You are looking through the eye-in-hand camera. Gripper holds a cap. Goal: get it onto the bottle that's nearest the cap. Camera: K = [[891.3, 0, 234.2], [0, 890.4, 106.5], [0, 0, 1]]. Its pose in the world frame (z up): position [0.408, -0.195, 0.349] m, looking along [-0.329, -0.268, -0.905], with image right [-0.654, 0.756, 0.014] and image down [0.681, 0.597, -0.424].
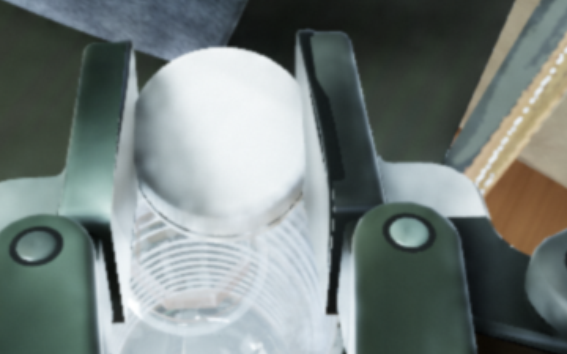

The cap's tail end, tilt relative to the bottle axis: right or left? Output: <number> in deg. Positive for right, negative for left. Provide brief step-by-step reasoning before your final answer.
Leading end at [223, 156]
10 mm back along its center line: [221, 131]
If it were straight, that would be at [223, 131]
The difference has a component of 1.3 px left
At about 6.73 px/mm, that's 1.3 / 6.73 = 0.2 mm
Its tail end leans asin(0.2 / 10) = 1° that way, so its leading end points right
Answer: -1
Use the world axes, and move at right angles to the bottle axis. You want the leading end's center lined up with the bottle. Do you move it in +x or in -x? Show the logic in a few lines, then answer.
Move right ≈ -6.4 mm, along [-0.70, 0.71, 0.00]
Move away from the camera ≈ -6.3 mm, along [-0.71, -0.70, 0.00]
x: -6.4 × -0.7 + -6.3 × -0.71 = 9.0 mm
Answer: +x
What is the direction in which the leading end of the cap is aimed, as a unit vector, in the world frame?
[-0.01, 0.02, -1.00]
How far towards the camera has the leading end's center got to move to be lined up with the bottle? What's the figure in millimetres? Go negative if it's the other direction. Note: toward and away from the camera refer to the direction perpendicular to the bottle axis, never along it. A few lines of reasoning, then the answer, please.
Leading end at [223, 156], bottle at [188, 237]
Gap along the axis ≈ 21.9 mm
Pushed straight on, it lands at [222, 201]
Its miss has a component of 33.9 px away from the camera
Scale that way ≈ 5.34 px/mm
Offset = 33.9 / 5.34 = 6.3 mm
Answer: 6.3
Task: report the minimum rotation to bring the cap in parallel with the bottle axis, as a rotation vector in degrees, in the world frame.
[-1, -1, 0]
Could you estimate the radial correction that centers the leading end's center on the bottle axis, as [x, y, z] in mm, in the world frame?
[9.0, -0.2, 0.0]
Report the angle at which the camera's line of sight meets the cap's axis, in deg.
22°
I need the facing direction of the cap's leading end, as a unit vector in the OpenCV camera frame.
[0.01, 0.42, 0.91]
